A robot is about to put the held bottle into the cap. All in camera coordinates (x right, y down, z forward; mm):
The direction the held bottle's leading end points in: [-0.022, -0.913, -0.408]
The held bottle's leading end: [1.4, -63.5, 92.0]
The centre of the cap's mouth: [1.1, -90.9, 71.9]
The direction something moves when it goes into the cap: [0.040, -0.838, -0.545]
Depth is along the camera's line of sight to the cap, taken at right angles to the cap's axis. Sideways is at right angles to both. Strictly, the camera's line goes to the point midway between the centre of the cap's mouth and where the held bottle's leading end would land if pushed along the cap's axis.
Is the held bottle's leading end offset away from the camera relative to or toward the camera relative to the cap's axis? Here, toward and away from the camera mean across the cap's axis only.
Away

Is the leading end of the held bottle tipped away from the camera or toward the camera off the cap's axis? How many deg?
Away, 9 degrees

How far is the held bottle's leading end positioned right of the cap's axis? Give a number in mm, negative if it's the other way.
2
